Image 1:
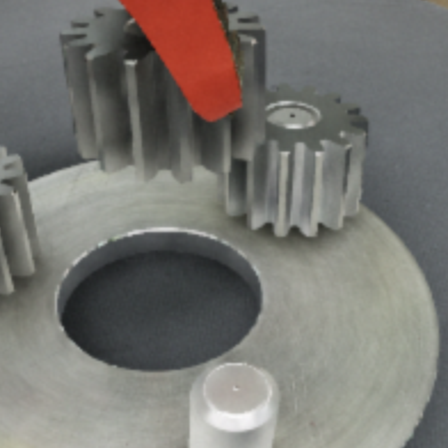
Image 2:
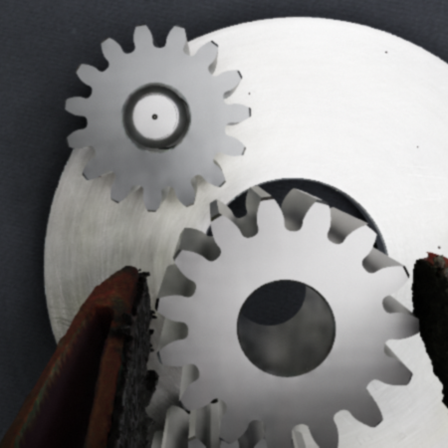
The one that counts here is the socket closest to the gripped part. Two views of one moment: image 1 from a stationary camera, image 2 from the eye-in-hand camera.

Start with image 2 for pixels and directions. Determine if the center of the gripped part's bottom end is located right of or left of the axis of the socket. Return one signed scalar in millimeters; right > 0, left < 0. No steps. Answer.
-10.3
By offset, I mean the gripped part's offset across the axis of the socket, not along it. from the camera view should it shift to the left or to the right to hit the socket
to the right
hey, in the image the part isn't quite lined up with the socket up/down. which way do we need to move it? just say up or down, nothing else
down
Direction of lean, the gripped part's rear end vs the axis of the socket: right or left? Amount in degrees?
0°
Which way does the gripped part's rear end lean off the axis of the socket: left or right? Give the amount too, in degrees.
0°
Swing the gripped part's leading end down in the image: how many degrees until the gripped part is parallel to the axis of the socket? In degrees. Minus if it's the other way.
-1
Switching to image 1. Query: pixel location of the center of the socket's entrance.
(159,291)
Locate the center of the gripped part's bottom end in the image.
(169,133)
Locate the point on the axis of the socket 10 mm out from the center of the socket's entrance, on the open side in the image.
(157,258)
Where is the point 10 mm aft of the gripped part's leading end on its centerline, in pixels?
(167,92)
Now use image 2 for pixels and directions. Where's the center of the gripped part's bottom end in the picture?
(268,288)
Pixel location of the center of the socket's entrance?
(292,272)
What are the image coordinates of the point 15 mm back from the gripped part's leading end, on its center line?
(277,309)
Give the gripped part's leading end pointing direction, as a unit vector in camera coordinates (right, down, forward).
[0.06, -0.02, 1.00]
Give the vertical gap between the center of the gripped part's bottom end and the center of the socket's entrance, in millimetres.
36.7
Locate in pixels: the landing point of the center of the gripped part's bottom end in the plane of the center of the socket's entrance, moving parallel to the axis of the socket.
(254,251)
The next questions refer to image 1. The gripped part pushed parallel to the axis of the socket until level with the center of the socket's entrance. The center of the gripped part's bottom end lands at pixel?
(177,262)
